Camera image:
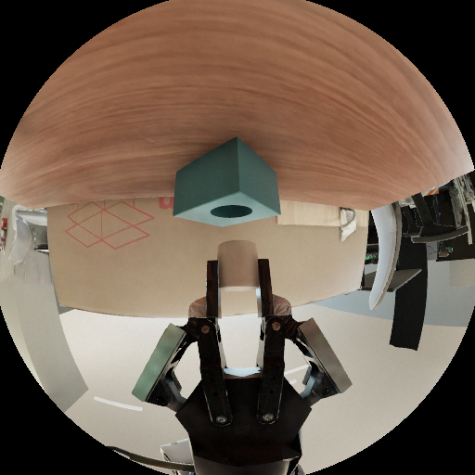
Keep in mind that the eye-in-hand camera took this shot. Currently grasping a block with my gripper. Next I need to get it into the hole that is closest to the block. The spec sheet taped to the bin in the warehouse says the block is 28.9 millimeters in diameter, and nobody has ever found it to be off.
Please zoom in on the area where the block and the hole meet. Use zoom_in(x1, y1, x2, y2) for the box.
zoom_in(180, 180, 310, 310)
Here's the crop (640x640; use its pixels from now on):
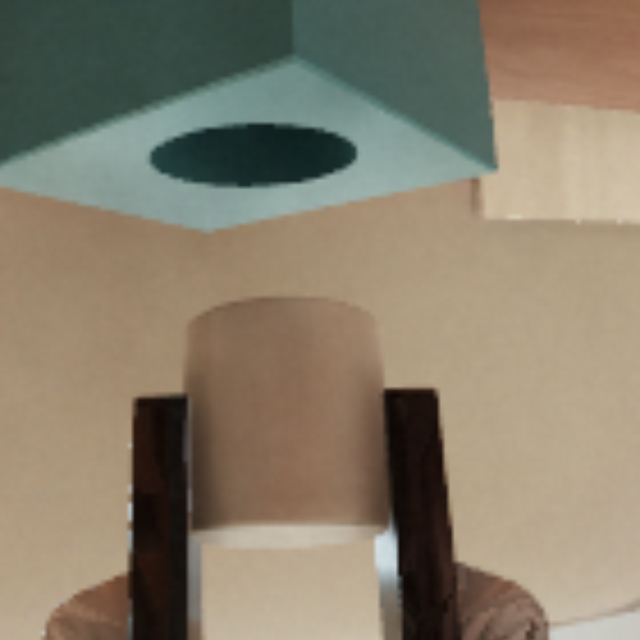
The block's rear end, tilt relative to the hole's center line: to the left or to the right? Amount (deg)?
0°
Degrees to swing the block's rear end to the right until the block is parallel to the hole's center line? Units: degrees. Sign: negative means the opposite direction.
0
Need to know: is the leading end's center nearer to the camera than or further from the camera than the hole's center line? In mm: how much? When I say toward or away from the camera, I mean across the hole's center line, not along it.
Can't tell exactly from this view: probably between 3.0 mm further and 12.0 mm further. A closer look or another angle would help.
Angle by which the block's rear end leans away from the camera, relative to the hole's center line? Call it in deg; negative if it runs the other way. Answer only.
-15
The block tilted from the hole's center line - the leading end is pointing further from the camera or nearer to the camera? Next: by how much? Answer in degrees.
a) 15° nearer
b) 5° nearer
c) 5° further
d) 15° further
d
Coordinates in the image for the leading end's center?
(282, 332)
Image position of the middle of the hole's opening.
(253, 159)
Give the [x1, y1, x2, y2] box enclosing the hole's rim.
[148, 123, 357, 186]
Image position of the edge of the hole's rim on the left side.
(148, 163)
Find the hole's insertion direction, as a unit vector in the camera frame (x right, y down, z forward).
[-0.04, -0.99, 0.15]
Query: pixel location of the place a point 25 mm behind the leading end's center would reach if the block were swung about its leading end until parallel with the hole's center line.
(289, 505)
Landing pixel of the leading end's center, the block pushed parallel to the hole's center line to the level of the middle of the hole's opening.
(275, 166)
